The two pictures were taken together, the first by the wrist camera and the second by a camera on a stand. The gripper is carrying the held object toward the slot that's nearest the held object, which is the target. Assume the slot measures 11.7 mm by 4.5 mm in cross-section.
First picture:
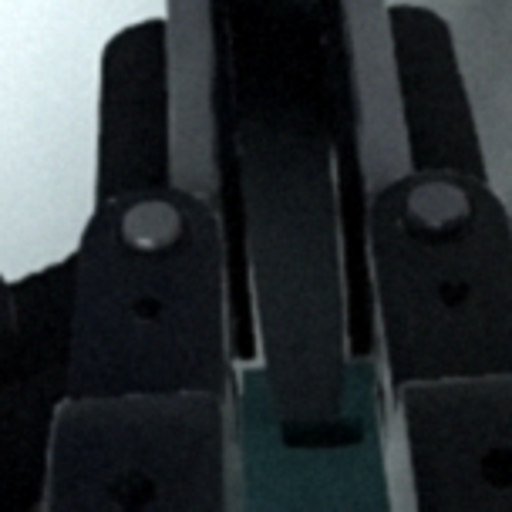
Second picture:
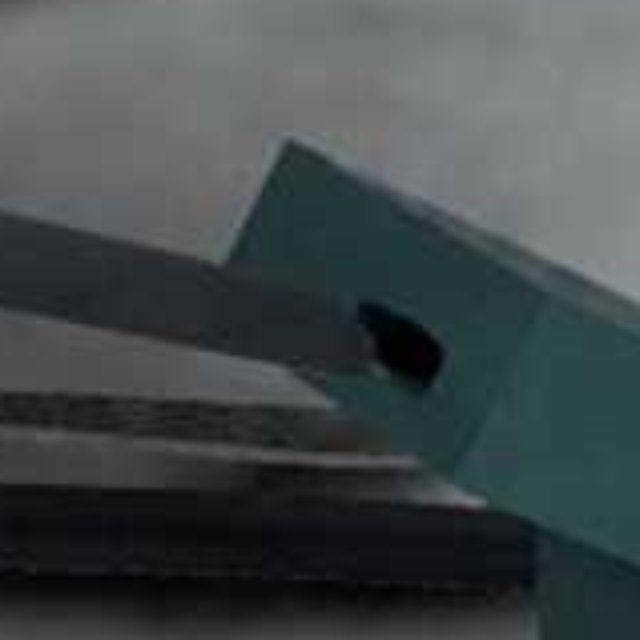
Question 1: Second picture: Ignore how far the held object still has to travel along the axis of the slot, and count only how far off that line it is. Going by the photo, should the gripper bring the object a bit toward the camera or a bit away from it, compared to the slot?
A bit away from the camera, 1.8 mm.
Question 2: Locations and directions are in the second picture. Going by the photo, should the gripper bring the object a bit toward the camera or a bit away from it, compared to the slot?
A bit away from the camera, 1.8 mm.
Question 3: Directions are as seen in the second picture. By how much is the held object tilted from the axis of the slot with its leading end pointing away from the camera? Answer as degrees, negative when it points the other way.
-1
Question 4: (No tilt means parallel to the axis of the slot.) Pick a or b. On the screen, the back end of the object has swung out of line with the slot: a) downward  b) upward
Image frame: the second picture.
a
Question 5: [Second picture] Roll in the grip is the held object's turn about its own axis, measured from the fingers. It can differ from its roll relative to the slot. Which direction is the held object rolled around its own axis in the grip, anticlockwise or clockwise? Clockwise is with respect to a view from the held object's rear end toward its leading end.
clockwise
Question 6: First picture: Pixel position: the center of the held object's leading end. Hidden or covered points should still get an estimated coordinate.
(307, 414)
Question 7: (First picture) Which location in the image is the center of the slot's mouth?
(321, 432)
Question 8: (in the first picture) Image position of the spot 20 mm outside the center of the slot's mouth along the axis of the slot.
(318, 370)
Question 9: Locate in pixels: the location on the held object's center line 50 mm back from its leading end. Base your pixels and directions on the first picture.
(292, 180)
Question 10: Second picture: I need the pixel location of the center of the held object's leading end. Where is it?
(347, 334)
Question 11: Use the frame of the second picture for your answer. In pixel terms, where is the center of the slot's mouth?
(393, 345)
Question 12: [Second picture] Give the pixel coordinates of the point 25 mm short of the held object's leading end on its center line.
(45, 264)
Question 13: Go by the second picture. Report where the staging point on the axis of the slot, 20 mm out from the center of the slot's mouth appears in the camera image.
(177, 251)
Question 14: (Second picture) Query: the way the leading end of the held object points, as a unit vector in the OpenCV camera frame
[0.82, 0.21, 0.54]
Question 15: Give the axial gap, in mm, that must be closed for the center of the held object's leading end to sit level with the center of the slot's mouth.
5.4 mm
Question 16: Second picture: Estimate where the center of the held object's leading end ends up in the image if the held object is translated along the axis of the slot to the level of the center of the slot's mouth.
(404, 359)
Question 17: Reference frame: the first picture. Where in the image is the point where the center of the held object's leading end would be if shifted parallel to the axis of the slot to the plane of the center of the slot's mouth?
(308, 430)
